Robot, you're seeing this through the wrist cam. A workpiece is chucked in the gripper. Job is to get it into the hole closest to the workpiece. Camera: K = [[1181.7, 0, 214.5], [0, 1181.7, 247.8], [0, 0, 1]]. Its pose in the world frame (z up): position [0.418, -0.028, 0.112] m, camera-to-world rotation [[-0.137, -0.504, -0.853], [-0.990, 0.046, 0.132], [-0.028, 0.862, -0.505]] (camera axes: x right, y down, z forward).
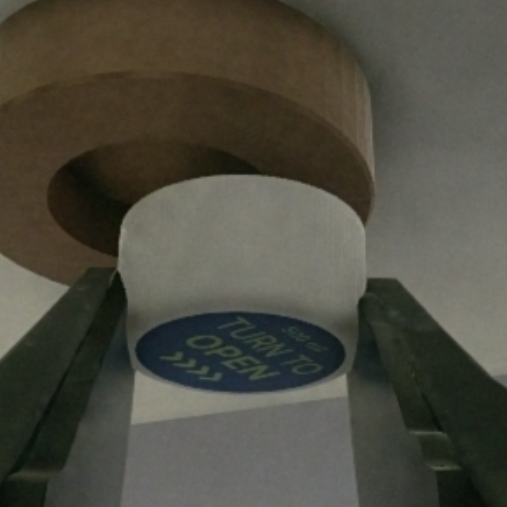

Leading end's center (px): (242, 236)
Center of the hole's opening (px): (163, 207)
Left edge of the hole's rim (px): (46, 202)
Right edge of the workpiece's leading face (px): (363, 241)
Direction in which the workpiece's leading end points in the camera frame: [0.03, -0.89, 0.46]
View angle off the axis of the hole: 58°
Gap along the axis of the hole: 8.8 mm
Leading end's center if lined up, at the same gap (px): (160, 264)
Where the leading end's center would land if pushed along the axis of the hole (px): (243, 178)
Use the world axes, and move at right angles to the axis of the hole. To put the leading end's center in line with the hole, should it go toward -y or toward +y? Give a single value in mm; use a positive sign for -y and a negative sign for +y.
-11.4
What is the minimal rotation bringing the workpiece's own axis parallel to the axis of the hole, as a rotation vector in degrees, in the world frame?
[0, 3, 0]
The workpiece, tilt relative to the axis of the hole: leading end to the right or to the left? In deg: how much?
0°
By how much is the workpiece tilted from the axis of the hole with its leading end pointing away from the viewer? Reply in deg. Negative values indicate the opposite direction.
-3
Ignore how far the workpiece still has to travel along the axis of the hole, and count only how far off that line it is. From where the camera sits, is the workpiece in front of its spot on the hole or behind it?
in front
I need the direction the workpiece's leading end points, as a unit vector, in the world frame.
[0.05, 0.00, -1.00]
